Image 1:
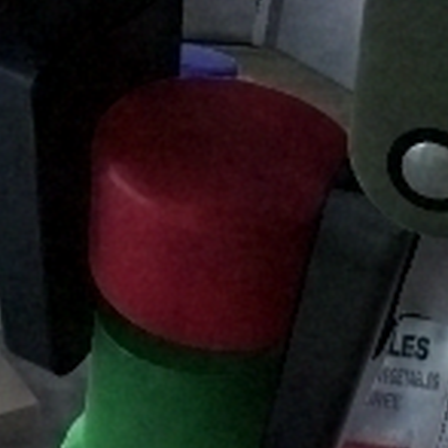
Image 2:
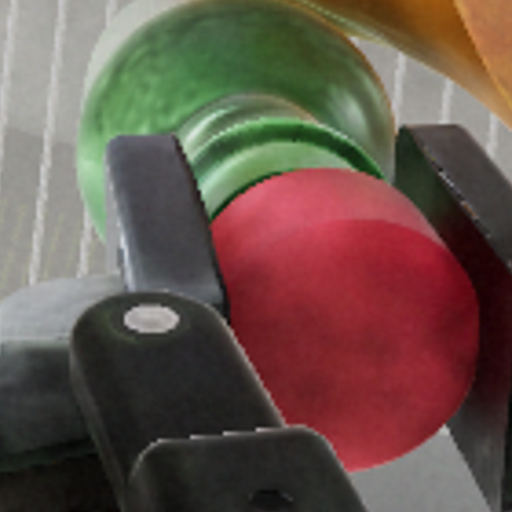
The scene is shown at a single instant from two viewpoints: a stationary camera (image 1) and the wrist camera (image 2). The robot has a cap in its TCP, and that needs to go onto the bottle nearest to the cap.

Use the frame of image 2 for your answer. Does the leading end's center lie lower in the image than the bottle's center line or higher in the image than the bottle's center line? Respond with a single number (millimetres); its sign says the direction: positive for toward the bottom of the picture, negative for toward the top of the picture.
-0.3
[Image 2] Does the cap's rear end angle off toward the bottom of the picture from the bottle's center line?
Yes
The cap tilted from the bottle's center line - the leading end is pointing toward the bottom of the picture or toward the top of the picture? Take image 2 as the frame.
Up
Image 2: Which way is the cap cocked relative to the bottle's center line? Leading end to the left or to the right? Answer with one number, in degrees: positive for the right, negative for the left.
-6.7
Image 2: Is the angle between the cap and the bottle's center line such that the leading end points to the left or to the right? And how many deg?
6.7° left
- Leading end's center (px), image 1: [219, 259]
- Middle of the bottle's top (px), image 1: [207, 312]
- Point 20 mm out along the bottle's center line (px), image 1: [235, 127]
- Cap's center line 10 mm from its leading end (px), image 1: [234, 179]
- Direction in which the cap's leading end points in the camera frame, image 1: [-0.28, 0.74, 0.62]
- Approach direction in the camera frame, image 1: [-0.23, 0.88, 0.42]
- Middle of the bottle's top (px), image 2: [301, 277]
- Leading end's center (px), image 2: [312, 287]
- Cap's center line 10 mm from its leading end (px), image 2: [339, 335]
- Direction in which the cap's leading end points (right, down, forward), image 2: [-0.07, -0.28, 0.96]
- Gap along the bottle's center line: 6.2 mm
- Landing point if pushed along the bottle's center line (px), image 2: [305, 274]
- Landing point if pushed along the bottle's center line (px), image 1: [211, 312]
